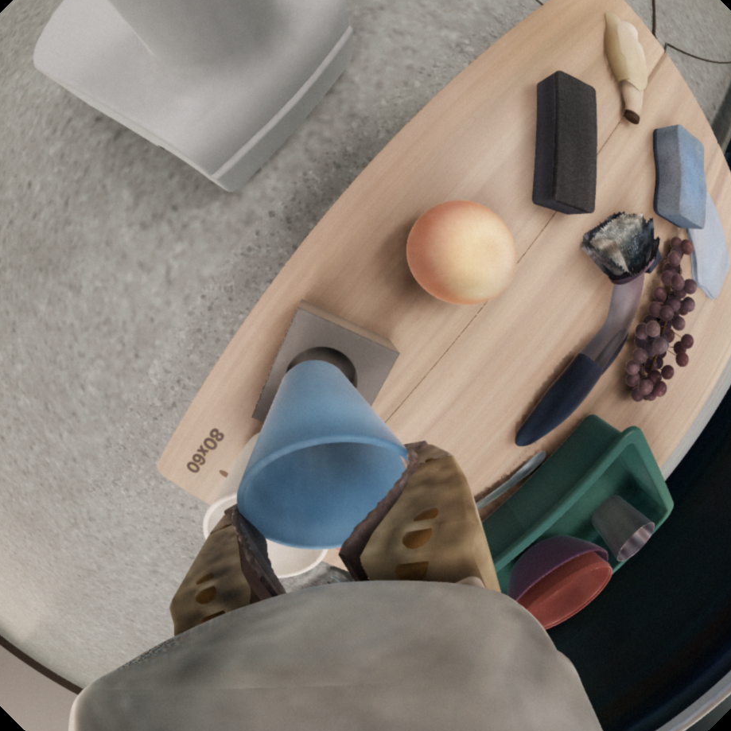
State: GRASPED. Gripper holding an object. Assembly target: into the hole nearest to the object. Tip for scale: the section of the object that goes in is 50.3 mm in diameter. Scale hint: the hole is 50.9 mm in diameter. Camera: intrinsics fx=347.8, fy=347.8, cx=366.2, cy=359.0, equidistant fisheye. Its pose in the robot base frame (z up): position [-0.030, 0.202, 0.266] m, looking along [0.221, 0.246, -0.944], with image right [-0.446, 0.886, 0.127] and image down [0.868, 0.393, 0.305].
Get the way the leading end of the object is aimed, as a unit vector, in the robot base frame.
[-0.16, -0.18, -0.97]
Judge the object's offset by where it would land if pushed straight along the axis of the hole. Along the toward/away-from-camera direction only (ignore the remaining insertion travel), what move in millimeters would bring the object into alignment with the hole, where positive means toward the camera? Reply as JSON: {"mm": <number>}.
{"mm": -3.7}
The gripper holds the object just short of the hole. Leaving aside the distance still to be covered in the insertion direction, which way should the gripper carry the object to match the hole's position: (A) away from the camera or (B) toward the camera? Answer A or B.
A
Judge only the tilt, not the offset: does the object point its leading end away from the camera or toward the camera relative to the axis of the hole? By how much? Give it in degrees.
Toward, 13 degrees
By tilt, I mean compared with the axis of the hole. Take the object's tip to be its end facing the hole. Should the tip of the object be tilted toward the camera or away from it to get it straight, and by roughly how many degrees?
Away from the camera, 13°
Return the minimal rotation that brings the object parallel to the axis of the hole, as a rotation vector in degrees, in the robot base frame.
[10, -9, 0]
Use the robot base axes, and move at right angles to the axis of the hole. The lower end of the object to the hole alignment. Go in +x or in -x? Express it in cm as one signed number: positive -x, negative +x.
-0.14
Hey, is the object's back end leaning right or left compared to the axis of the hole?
Right
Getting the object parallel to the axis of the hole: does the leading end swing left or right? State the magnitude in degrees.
Right, 6 degrees
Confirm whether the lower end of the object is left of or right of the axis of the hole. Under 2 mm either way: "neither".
Left
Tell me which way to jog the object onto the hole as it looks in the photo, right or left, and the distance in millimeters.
Right, 5.1 millimeters
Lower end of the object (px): x=313, y=386
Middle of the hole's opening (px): x=321, y=381
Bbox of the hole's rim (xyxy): [284, 346, 357, 414]
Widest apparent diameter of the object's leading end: 64 px
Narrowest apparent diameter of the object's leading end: 52 px
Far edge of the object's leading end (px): x=312, y=412
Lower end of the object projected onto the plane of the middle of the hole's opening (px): x=313, y=376
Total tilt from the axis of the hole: 14 degrees
